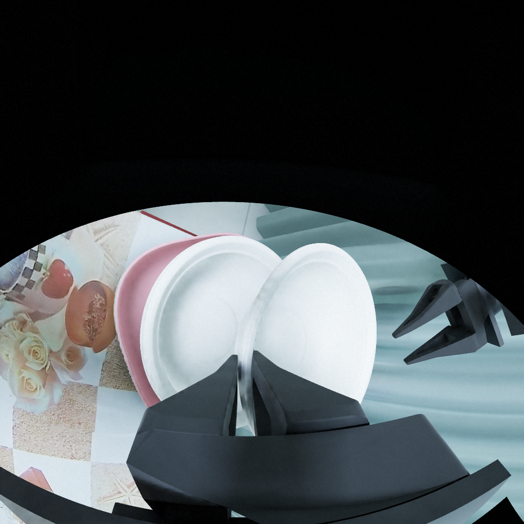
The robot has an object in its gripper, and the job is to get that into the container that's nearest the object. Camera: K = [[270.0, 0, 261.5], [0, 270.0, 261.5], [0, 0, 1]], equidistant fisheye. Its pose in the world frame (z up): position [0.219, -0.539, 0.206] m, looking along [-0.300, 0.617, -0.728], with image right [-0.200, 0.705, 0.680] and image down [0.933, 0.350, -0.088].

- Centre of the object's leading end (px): [280, 345]
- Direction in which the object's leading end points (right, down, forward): [-0.67, 0.08, 0.74]
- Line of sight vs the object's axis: 47 degrees
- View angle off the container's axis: 40 degrees
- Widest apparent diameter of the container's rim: 183 px
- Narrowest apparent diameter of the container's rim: 147 px
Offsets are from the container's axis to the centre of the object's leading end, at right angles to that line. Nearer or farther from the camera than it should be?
farther
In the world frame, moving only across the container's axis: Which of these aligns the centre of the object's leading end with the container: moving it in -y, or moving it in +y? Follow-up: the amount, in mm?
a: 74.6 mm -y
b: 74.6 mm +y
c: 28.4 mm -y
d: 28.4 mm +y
c
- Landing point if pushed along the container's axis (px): [271, 343]
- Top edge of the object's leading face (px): [290, 293]
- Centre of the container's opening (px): [243, 336]
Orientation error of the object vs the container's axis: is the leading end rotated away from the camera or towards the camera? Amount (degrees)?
Away, 1 degree
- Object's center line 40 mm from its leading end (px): [326, 353]
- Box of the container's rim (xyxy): [153, 243, 302, 423]
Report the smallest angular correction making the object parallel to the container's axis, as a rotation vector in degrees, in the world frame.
[-1, -1, 0]
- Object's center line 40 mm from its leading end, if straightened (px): [326, 352]
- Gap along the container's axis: 9.0 mm
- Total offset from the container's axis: 28.4 mm
